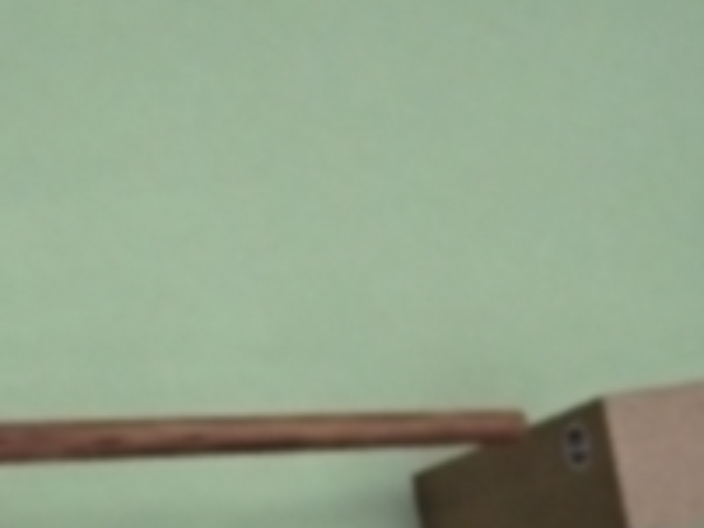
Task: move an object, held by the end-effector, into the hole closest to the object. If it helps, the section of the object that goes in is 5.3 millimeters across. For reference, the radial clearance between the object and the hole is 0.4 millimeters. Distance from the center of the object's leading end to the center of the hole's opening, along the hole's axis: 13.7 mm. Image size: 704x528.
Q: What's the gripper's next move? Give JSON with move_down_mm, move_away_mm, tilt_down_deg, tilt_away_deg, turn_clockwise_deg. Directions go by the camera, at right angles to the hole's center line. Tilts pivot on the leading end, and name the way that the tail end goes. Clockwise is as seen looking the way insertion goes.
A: {"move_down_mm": 4.3, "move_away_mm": 8.6, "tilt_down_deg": 6, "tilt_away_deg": 1, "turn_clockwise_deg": 0}
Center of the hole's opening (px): [577, 446]
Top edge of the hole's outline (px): [574, 427]
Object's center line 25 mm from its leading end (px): [367, 431]
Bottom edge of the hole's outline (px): [579, 465]
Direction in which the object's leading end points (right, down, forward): [0.95, -0.06, 0.32]
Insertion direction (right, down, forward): [0.94, -0.15, 0.30]
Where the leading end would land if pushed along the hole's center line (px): [602, 414]
